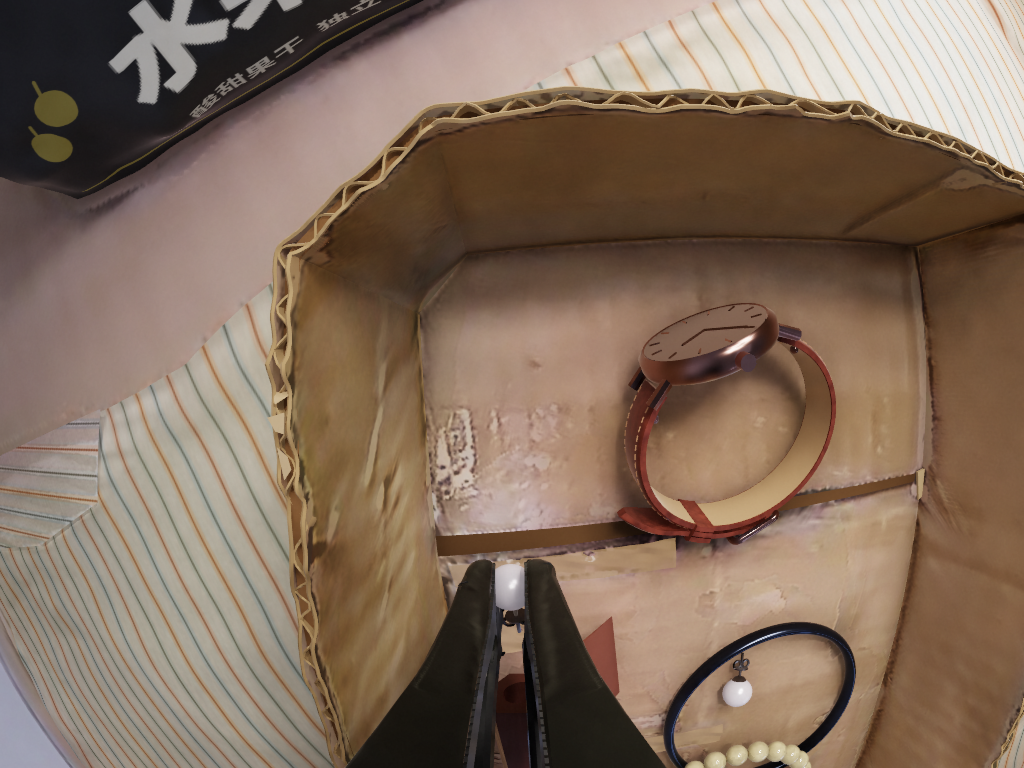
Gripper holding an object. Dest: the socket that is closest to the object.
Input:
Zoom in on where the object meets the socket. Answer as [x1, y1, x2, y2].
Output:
[420, 470, 660, 710]
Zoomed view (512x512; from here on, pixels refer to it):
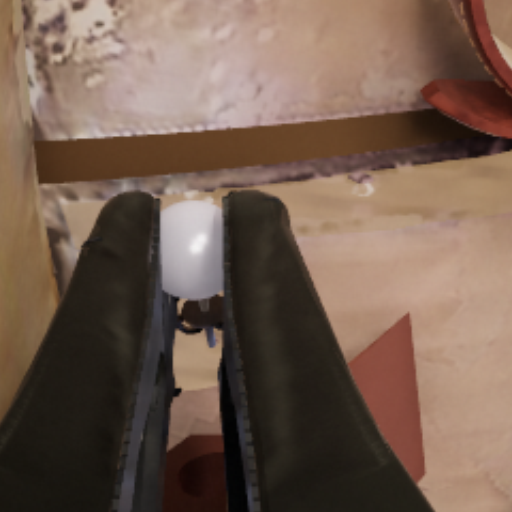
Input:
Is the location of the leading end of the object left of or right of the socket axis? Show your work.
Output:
Leading end at (212, 346), socket at (214, 474)
Gap along the axis ≈ 17.9 mm
Pushed straight in, it lands at (238, 478)
Its miss has a component of 22.7 px right
Scale that way ≈ 9.33 px/mm
Offset = 22.7 / 9.33 = 2.4 mm
Final answer: Right
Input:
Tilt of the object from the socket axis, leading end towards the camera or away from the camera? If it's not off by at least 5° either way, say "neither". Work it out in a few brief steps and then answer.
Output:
If it were straight, the object would be seen about 59° from end-on
It's seen about 44° from end-on
Its rear end leans 59 - 44 = 15° towards the camera, so its leading end points away from the camera
Final answer: Away
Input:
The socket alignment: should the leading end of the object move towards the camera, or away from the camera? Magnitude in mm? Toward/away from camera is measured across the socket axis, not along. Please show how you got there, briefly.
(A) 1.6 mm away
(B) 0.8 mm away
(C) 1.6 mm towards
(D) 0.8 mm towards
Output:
Leading end at (212, 346), socket at (214, 474)
Gap along the axis ≈ 17.9 mm
Pushed straight in, it lands at (238, 478)
Its miss has a component of 8.6 px towards the camera
Scale that way ≈ 5.45 px/mm
Offset = 8.6 / 5.45 = 1.6 mm
Final answer: A
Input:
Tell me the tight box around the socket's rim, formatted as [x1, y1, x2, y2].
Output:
[177, 452, 251, 498]
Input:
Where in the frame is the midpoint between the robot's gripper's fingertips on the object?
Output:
(193, 233)
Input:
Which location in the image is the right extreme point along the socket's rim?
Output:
(252, 467)
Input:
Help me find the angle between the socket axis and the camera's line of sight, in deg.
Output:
52
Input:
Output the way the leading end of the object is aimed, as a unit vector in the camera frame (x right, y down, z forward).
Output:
[0.14, 0.94, 0.32]
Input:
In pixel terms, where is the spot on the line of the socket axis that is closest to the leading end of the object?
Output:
(187, 342)
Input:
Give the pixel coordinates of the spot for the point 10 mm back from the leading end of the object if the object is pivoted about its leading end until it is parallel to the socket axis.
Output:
(196, 261)
